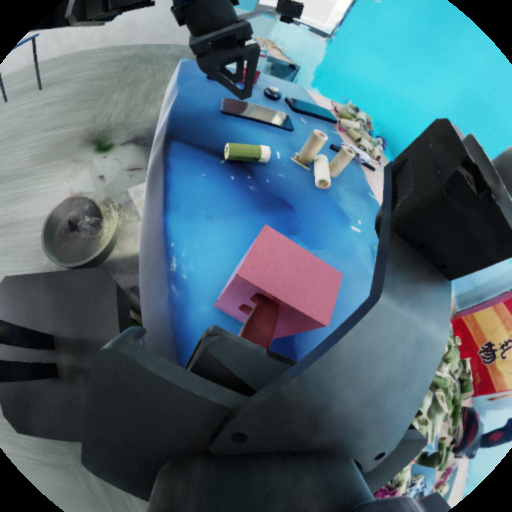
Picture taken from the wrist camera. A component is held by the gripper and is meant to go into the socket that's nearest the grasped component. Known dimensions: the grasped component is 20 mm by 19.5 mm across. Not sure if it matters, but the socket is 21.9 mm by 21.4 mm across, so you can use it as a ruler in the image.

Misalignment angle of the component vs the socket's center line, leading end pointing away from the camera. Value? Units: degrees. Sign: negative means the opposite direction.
0
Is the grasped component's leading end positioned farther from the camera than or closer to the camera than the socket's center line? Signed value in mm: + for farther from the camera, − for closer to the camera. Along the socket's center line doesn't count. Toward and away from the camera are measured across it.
2.5
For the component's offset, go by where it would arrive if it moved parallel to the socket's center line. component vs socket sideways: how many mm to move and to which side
1.8 mm, left
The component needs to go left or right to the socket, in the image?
Left
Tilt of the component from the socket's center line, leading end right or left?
left
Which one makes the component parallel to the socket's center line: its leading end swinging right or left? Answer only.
right
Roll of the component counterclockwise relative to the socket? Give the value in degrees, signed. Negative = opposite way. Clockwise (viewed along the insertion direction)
4
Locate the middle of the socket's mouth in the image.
(266, 303)
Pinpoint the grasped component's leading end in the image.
(266, 309)
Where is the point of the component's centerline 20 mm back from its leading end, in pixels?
(256, 335)
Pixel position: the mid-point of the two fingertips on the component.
(247, 350)
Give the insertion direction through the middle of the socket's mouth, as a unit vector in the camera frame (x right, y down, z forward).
[0.41, -0.75, 0.52]
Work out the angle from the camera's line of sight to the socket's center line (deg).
68°
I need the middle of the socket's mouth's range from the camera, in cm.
15.2 cm
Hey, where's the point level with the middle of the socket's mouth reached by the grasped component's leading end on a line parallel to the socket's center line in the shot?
(268, 305)
